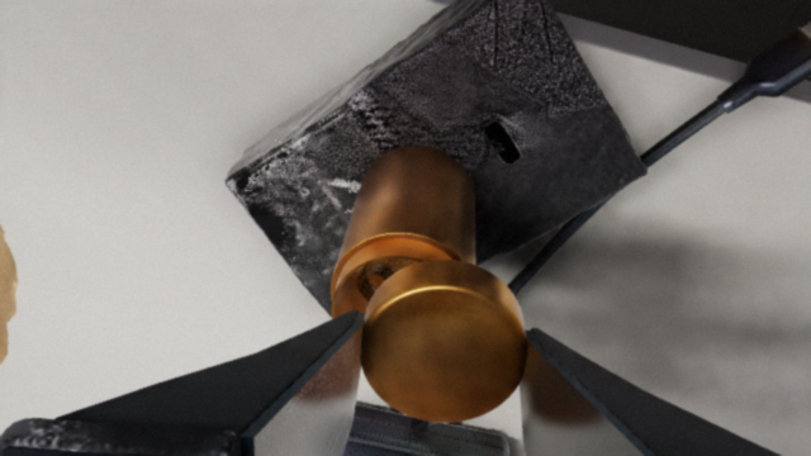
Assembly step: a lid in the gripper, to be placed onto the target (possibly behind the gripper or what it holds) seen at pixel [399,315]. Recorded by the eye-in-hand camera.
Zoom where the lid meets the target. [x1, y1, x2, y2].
[250, 76, 630, 456]
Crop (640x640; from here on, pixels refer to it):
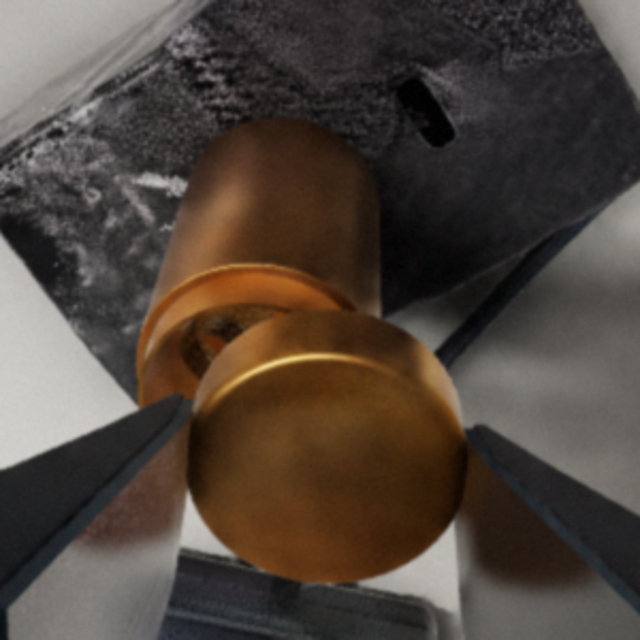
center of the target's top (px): (252,403)
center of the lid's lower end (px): (326,426)
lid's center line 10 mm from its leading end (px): (325,473)
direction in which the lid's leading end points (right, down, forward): [0.06, -0.43, 0.90]
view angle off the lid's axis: 33°
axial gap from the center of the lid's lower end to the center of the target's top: 7.1 mm
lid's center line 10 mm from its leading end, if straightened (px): (323,476)
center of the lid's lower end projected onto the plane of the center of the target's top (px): (328,394)
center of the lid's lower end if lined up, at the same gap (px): (248,436)

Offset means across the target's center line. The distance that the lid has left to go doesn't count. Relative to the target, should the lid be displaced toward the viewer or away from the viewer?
Away from the viewer

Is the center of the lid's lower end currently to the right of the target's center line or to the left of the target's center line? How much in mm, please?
right, 9.6 mm

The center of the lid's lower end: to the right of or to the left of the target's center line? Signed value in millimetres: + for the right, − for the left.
+9.6
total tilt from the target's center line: 3°
